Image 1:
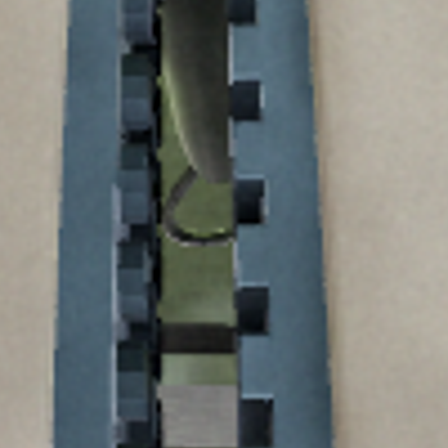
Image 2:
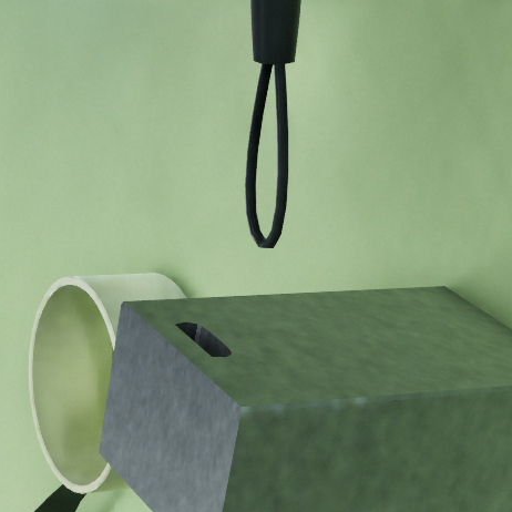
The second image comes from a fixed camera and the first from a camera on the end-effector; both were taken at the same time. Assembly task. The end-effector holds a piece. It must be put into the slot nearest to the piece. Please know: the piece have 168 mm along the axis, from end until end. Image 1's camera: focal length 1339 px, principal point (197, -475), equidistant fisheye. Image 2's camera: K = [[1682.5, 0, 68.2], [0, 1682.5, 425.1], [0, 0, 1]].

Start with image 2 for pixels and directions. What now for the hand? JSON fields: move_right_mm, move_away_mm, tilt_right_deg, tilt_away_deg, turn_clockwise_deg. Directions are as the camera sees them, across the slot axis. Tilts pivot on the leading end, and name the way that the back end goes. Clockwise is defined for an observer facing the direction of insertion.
{"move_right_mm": -5.3, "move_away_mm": -2.9, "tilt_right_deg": 6, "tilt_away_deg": 3, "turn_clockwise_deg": 0}

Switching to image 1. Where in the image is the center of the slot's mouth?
(194, 338)

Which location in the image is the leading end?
(203, 241)

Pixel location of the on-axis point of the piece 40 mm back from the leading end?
(218, 73)

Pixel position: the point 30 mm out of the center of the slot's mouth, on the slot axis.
(207, 220)

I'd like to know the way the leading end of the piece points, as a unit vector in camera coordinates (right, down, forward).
[-0.02, 0.76, 0.64]

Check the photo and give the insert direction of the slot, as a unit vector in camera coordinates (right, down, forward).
[-0.04, 0.83, 0.56]

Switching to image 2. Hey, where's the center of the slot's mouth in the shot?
(205, 339)

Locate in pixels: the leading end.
(263, 248)

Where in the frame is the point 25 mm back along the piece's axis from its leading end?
(278, 59)

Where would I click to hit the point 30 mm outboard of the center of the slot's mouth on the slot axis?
(244, 119)

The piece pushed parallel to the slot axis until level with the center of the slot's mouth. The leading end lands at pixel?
(246, 338)

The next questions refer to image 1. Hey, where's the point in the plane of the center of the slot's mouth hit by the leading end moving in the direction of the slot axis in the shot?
(198, 289)
